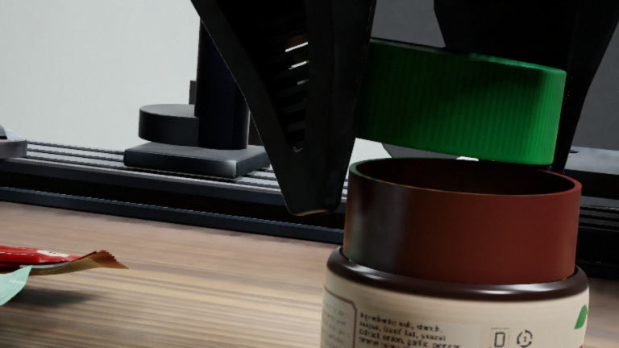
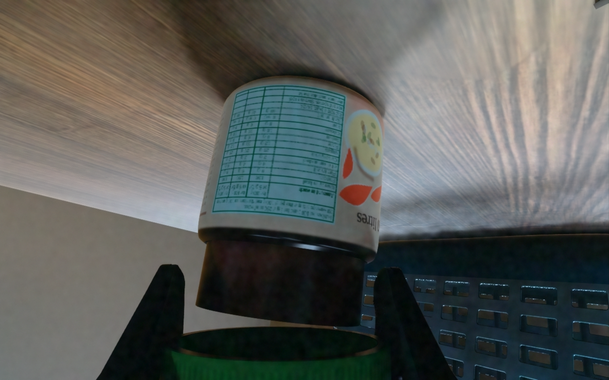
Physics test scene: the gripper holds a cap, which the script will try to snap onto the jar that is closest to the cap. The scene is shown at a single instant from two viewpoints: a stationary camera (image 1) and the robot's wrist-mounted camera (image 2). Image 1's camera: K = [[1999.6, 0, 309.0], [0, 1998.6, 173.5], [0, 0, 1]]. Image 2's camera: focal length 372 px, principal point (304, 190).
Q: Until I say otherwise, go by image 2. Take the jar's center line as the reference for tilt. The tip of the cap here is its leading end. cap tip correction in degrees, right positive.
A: 6.3

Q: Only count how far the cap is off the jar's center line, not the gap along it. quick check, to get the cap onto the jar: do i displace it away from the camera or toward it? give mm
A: away from the camera, 19 mm

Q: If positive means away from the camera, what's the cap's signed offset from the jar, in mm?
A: -19 mm

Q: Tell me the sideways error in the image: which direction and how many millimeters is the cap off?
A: Right, 1 mm
